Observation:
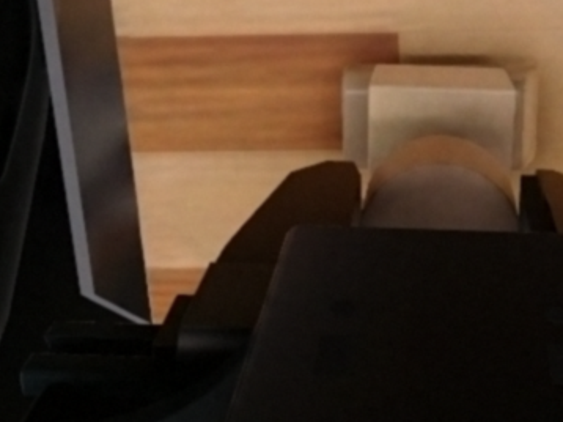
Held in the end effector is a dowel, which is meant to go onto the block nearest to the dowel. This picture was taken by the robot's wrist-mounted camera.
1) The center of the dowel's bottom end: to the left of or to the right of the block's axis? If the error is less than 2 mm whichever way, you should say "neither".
neither
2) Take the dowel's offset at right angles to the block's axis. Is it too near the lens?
No
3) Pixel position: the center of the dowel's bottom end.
(439, 204)
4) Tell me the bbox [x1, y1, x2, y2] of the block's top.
[366, 84, 517, 227]
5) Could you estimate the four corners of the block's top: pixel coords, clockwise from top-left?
(367, 84), (517, 89), (509, 227), (366, 221)
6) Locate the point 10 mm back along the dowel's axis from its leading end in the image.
(439, 228)
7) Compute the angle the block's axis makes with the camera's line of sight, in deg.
22.0 deg
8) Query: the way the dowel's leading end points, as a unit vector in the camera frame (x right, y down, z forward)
[0.01, -0.24, 0.97]
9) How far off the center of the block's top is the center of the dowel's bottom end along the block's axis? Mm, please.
17 mm
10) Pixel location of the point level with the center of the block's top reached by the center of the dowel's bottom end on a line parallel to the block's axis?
(441, 167)
